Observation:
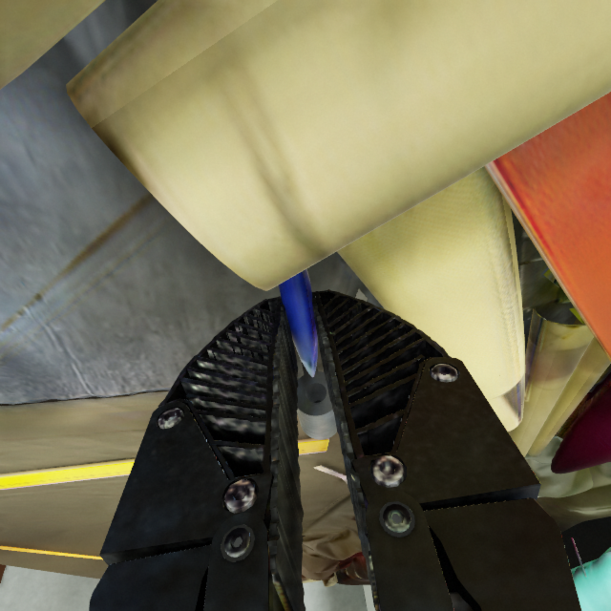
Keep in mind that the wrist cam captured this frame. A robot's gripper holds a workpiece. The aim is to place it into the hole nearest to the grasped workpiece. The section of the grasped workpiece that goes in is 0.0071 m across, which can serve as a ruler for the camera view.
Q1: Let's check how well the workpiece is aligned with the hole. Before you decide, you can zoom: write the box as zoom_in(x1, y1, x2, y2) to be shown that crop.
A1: zoom_in(270, 330, 370, 430)
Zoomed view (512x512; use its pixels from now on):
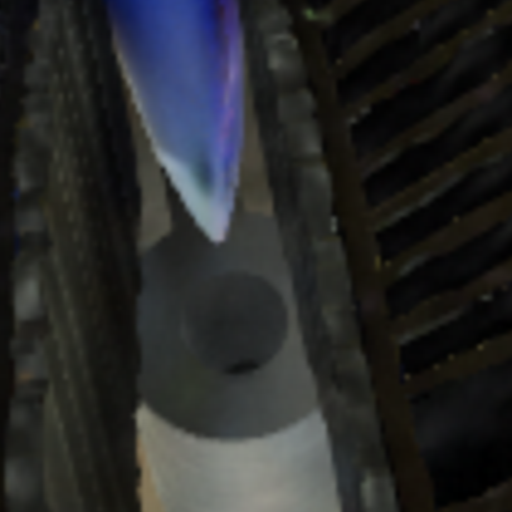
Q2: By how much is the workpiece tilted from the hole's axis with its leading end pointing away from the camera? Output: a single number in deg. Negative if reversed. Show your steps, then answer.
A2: Leading end at [217, 235]
30 mm back along its center line: [180, 42]
If it were straight, that would be at [182, 35]
The difference has a component of 6.5 px towards the camera
At about 12.22 px/mm, that's 6.5 / 12.22 = 0.5 mm
Its back end leans asin(0.5 / 30) = 1° that way, so its leading end points away from the camera
Final answer: 1
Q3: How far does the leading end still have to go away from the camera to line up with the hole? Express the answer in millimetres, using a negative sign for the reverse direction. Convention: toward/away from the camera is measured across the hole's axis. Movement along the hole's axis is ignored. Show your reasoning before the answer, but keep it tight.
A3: Leading end at [217, 235], hole at [234, 321]
Gap along the axis ≈ 4.2 mm
Pushed straight in, it lands at [221, 258]
Its miss has a component of 64.9 px away from the camera
Scale that way ≈ 11.23 px/mm
Offset = 64.9 / 11.23 = 5.8 mm
Final answer: -5.8
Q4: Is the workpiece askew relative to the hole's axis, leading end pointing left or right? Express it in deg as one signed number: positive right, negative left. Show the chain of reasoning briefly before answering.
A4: Leading end at [217, 235]
30 mm back along its center line: [180, 42]
If it were straight, that would be at [182, 35]
The difference has a component of 2.6 px left
At about 14.43 px/mm, that's 2.6 / 14.43 = 0.2 mm
Its back end leans asin(0.2 / 30) = 0° that way
Final answer: 0
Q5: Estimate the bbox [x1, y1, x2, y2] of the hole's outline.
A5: [180, 271, 288, 373]
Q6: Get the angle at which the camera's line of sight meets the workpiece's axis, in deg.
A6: 26
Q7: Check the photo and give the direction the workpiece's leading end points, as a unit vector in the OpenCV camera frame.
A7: [0.10, 0.60, 0.79]
